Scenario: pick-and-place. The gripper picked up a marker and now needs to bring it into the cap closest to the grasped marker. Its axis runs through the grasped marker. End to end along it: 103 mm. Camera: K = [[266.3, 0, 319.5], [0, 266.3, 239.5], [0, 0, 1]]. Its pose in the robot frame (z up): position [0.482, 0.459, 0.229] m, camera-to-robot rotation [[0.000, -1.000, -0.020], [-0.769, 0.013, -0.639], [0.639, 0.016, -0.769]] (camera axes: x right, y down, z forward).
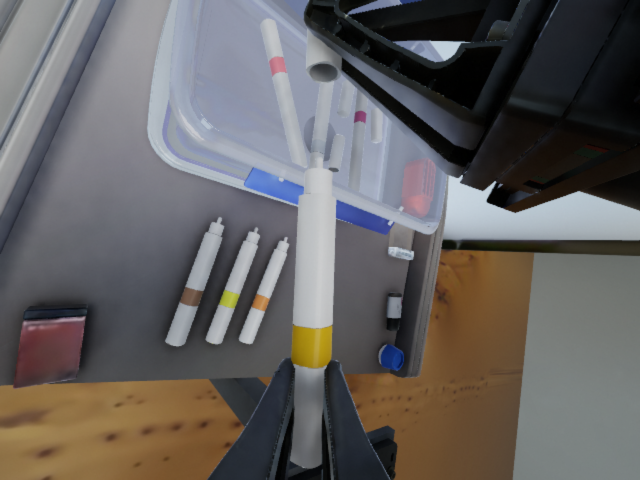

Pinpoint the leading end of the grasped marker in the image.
[319, 157]
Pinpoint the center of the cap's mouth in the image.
[323, 73]
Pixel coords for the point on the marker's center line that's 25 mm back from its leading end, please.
[316, 223]
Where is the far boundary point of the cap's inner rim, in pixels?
[323, 81]
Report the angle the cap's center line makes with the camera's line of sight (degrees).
58
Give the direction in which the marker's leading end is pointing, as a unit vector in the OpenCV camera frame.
[0.04, -0.99, 0.12]
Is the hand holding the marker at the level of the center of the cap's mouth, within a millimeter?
No
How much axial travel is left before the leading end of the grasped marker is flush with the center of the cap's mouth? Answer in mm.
33.7 mm
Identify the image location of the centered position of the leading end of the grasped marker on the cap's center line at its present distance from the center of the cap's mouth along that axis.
[320, 160]
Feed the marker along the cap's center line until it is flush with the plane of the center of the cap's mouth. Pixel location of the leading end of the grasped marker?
[322, 66]
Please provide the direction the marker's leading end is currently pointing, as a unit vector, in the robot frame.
[0.99, -0.12, -0.08]
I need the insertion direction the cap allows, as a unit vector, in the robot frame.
[1.00, -0.04, 0.00]
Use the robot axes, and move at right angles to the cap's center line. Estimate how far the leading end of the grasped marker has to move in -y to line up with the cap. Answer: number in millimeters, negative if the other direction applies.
2.7
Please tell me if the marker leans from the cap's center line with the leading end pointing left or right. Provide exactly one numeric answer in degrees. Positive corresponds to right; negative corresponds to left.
0
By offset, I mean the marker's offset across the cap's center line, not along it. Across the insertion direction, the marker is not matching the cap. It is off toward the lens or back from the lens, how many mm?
Toward the lens, 3.7 mm.
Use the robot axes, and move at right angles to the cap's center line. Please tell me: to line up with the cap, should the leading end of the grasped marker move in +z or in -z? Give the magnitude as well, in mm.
2.6 mm -z
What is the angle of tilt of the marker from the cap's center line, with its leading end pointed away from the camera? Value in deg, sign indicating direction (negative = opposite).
6
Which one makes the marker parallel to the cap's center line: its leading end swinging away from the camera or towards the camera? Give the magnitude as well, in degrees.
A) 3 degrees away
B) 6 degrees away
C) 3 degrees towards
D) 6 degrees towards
D
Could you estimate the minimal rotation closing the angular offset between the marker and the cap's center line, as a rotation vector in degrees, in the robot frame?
[0, -5, 4]
